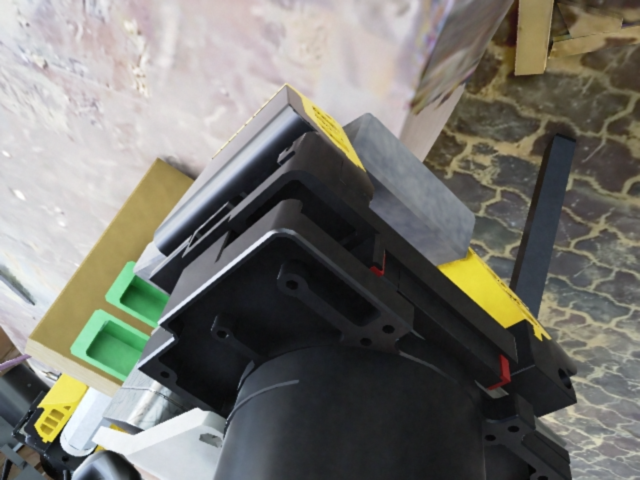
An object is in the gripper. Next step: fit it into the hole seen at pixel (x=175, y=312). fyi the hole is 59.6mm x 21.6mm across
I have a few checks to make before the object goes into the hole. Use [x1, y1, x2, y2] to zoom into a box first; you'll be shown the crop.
[90, 60, 480, 450]
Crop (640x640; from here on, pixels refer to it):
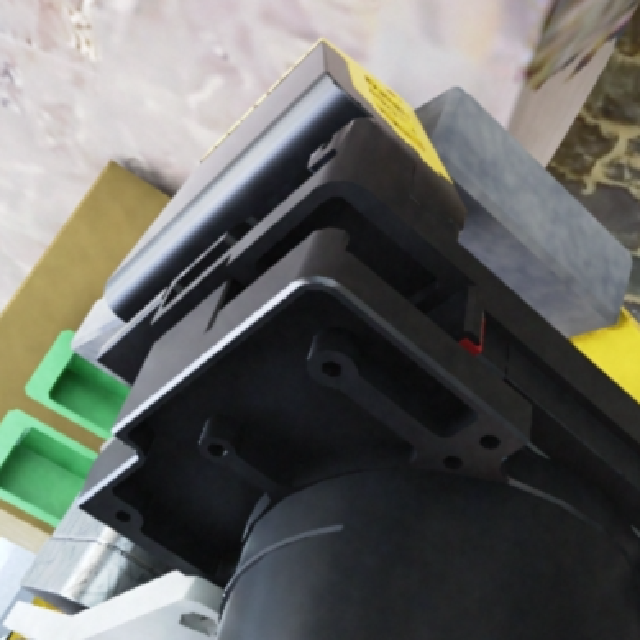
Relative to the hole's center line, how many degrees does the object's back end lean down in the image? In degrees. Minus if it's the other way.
+3
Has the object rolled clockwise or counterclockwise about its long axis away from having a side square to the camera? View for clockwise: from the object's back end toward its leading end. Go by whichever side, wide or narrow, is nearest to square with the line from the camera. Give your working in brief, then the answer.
Across its leading end, its midline runs from (81, 323) to (219, 417)
Square to the camera, that would run from (119, 293) to (186, 451)
So it's rolled about 35° counterclockwise
Answer: counterclockwise
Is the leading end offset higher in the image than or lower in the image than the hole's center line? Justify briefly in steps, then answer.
Leading end at (153, 372), hole at (140, 414)
Gap along the axis ≈ 11.4 mm
Pushed straight in, it lands at (144, 381)
Its miss has a component of 33.4 px up in the image
Scale that way ≈ 2.81 px/mm
Offset = 33.4 / 2.81 = 11.9 mm
Answer: higher
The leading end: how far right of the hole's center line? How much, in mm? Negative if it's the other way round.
+0.2
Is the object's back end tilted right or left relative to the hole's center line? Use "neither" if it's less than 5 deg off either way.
right
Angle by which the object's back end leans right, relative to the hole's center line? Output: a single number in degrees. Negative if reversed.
+11
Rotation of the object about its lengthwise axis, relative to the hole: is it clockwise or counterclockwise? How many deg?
counterclockwise, 1 deg
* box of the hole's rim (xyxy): [45, 344, 228, 484]
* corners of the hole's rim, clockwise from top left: (79, 344), (228, 431), (200, 484), (45, 396)
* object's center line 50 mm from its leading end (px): (228, 340)
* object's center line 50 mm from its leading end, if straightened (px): (199, 325)
